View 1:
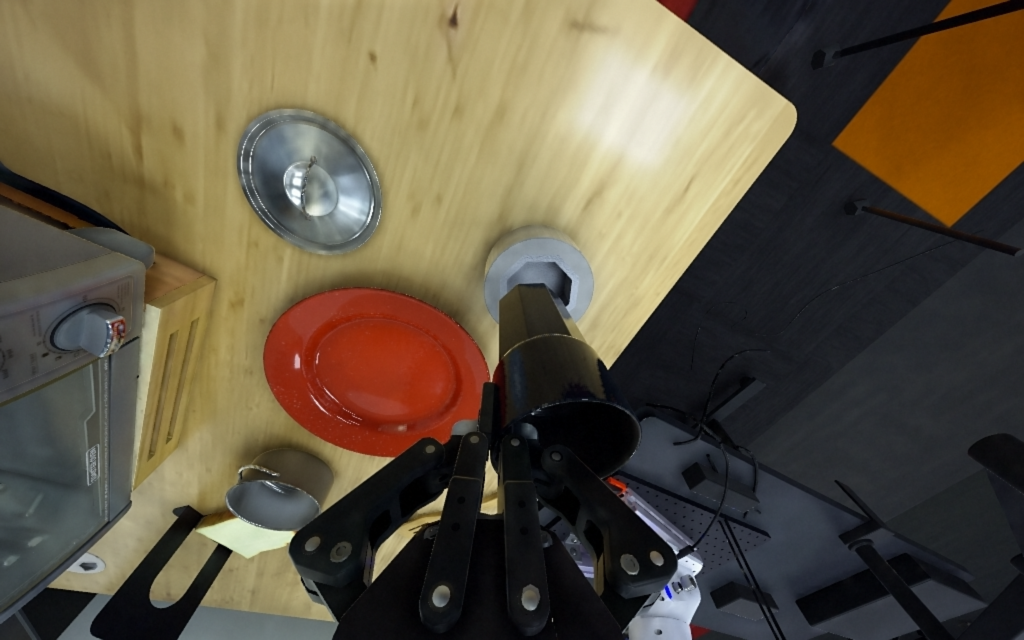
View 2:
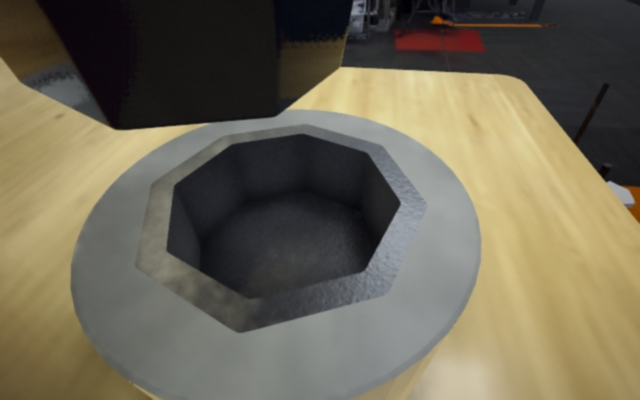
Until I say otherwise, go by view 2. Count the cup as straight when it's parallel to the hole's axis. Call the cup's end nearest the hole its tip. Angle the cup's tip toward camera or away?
toward
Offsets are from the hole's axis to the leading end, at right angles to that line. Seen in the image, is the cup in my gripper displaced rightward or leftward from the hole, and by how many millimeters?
Leftward, 12.6 mm
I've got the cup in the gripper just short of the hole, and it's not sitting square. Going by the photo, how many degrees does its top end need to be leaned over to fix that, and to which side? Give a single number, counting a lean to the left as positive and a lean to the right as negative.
4°
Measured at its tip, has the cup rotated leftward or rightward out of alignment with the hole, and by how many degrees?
Leftward, 4°
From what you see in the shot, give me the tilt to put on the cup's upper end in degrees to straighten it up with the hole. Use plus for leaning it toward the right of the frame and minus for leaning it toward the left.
-4°
